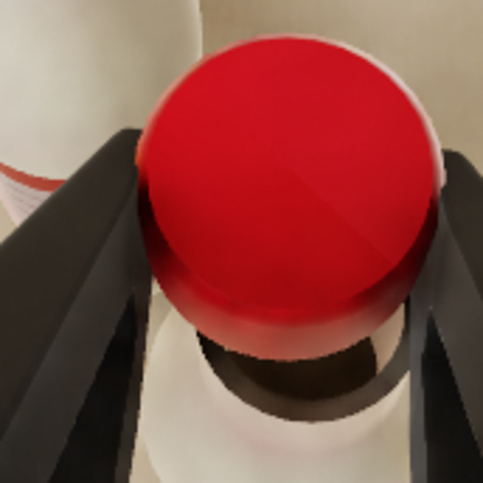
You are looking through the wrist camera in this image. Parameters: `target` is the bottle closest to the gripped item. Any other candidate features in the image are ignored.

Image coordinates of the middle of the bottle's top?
[310, 308]

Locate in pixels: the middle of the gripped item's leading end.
[286, 220]

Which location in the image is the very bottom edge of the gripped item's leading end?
[283, 361]

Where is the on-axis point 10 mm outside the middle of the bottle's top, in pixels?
[314, 280]

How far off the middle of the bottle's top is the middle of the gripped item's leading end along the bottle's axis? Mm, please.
Unclear from nearly end-on: probably 3 to 16 mm. A look from the side would help.

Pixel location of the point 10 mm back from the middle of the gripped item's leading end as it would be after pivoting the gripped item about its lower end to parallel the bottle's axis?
[288, 183]

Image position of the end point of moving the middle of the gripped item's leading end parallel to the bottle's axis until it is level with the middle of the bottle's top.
[284, 240]

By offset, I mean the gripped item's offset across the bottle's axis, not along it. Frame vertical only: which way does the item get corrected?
Toward the bottom

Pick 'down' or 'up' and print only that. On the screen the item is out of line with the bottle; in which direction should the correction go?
down

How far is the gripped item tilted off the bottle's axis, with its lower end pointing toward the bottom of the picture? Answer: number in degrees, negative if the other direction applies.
-1

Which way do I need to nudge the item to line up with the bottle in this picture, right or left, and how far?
Right, 2.4 mm

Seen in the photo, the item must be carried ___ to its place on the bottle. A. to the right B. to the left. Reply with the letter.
A
